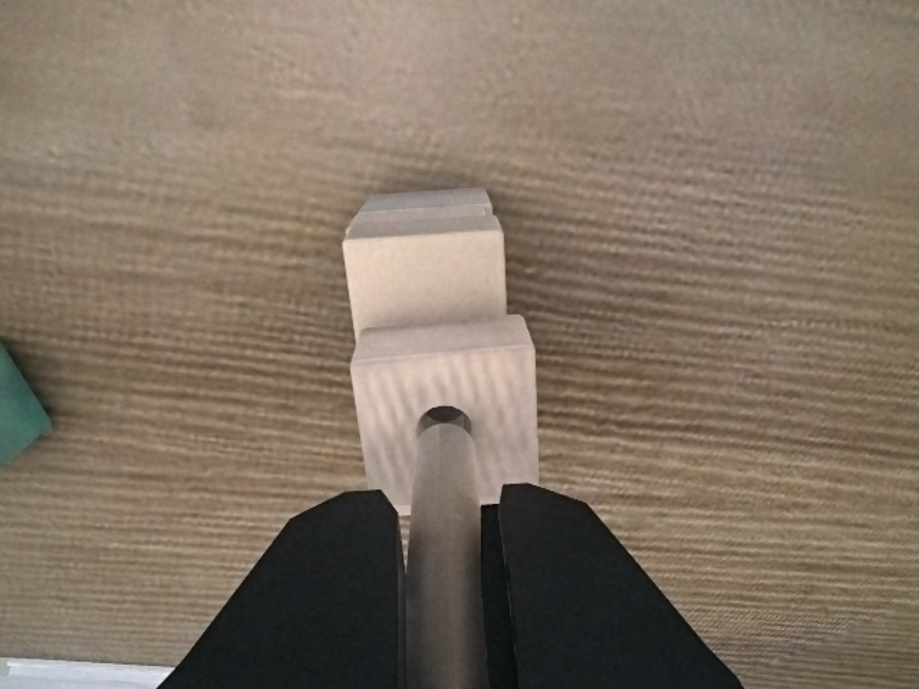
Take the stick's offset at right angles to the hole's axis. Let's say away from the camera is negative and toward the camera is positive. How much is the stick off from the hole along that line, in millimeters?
+2.4 mm
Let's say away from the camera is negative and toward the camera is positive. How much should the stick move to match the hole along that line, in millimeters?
-2.4 mm
